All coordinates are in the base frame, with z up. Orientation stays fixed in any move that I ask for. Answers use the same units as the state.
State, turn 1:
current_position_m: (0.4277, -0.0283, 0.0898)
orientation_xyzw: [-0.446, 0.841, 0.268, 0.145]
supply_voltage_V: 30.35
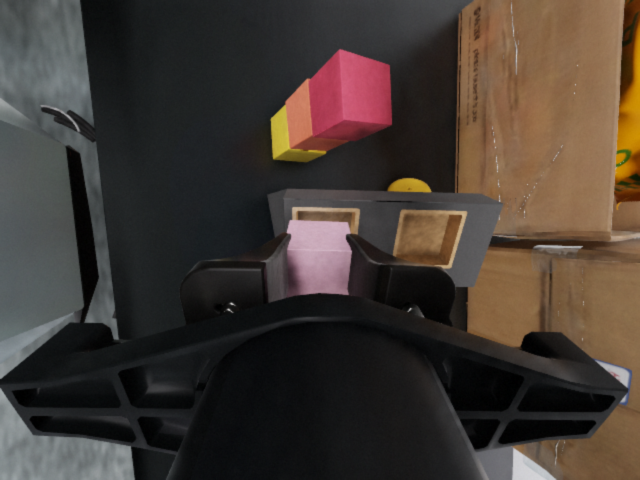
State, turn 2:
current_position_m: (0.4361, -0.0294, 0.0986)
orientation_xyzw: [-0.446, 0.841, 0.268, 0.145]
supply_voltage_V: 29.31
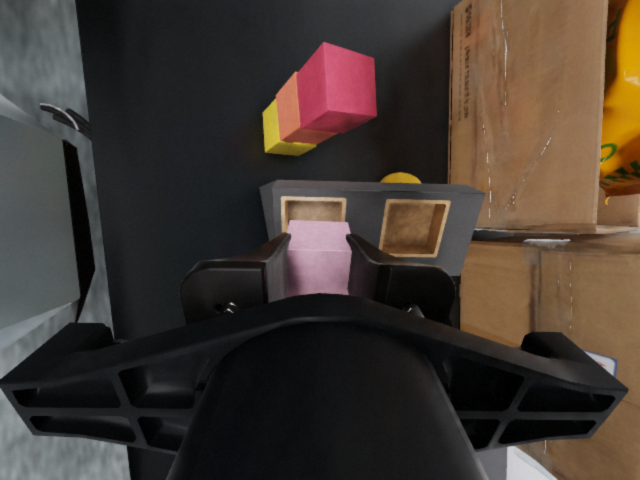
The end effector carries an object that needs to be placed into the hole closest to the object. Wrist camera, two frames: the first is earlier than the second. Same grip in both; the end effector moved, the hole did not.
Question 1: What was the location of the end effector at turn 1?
(0.4277, -0.0283, 0.0898)
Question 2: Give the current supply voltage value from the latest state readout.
29.31 V
